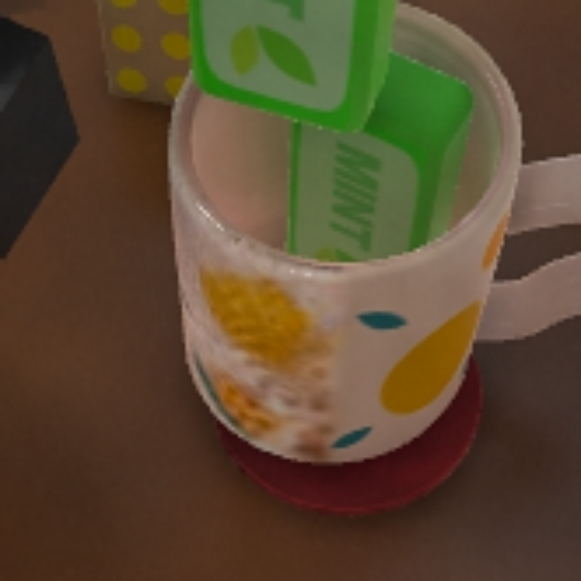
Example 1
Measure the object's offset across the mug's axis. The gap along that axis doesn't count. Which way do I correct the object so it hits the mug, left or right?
right

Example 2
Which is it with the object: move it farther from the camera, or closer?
Move it closer to the camera, 7.2 mm.
